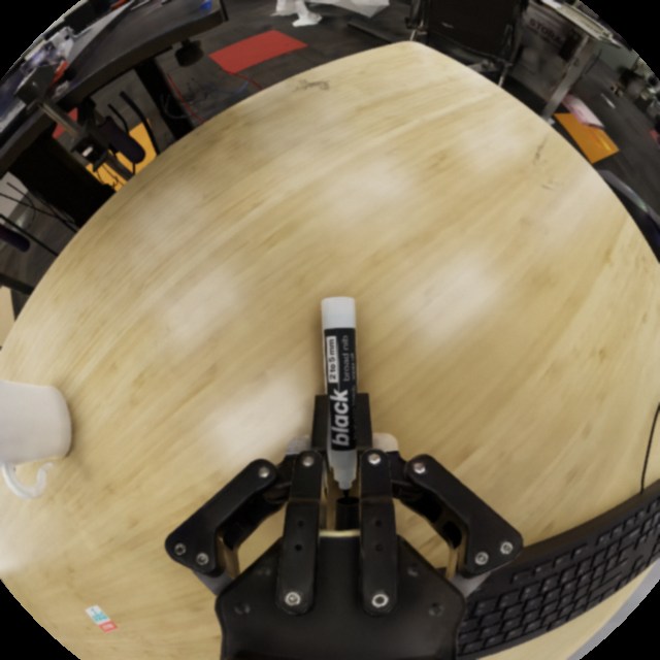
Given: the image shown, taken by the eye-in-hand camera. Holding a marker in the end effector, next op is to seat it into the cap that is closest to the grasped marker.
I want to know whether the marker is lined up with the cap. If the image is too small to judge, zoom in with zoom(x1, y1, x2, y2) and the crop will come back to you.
zoom(280, 410, 390, 520)
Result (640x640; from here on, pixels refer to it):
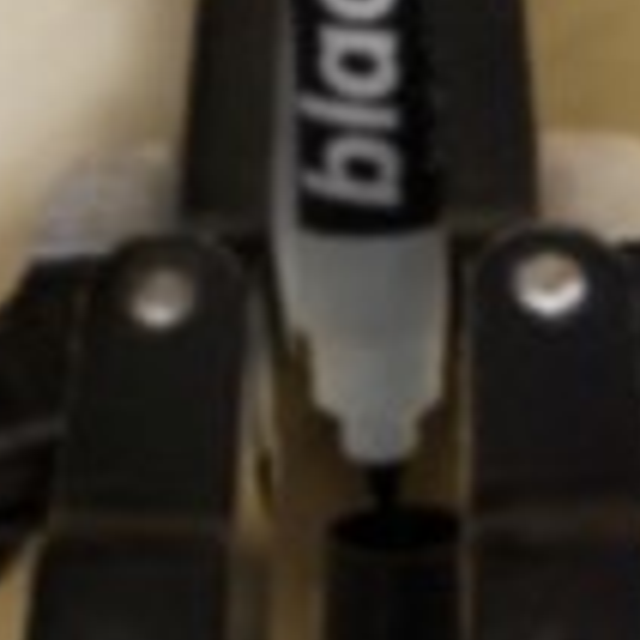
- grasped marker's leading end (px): (382,510)
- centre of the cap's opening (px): (399,529)
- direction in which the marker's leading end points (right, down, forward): [0.04, 0.99, -0.11]
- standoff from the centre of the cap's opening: 1.5 mm
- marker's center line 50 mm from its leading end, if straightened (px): (370,22)
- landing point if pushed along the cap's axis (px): (383,523)

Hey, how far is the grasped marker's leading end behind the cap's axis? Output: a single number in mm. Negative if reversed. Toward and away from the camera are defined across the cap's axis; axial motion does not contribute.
1.6

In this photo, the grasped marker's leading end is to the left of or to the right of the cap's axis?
left

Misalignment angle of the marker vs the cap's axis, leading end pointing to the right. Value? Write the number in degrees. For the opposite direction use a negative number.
0
